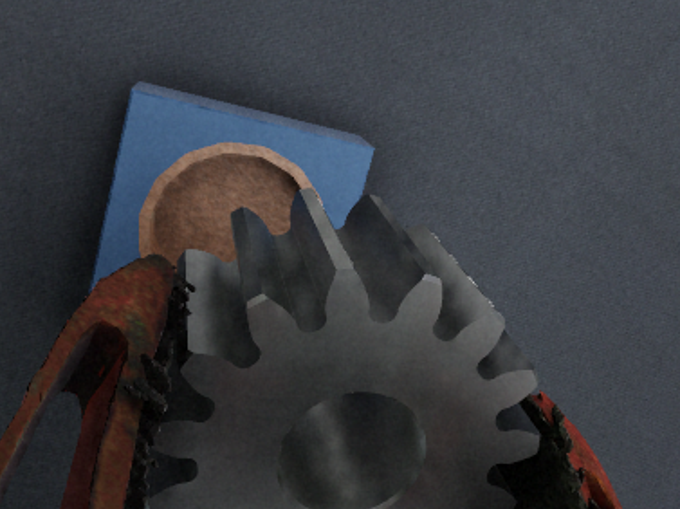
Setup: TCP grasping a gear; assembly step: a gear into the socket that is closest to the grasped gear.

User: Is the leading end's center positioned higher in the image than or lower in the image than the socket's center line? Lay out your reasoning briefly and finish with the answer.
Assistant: Leading end at [312, 338], socket at [234, 234]
Gap along the axis ≈ 100.8 mm
Pushed straight in, it lands at [262, 181]
Its miss has a component of 52.3 px toward the top of the picture
Scale that way ≈ 3.75 px/mm
Offset = 52.3 / 3.75 = 13.9 mm
Answer: Higher
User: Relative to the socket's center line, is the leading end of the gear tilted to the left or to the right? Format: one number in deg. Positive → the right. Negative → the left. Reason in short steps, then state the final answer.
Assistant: Leading end at [312, 338]
20 mm back along its center line: [342, 428]
If it were straight, that would be at [336, 412]
The difference has a component of 6.2 px to the right
At about 9.12 px/mm, that's 6.2 / 9.12 = 0.7 mm
Its tail end leans asin(0.7 / 20) = 2° that way, so its leading end points to the left
Answer: -2
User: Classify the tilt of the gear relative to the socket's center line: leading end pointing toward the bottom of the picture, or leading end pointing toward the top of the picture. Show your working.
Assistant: Leading end at [312, 338]
20 mm back along its center line: [342, 428]
If it were straight, that would be at [336, 412]
The difference has a component of 17.0 px toward the bottom of the picture
At about 8.34 px/mm, that's 17.0 / 8.34 = 2.0 mm
Its tail end leans asin(2.0 / 20) = 6° that way, so its leading end points toward the top of the picture
Answer: Up
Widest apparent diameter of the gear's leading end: 320 px
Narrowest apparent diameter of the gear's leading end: 277 px
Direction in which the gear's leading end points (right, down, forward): [-0.20, -0.33, 0.92]
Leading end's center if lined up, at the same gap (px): [256, 438]
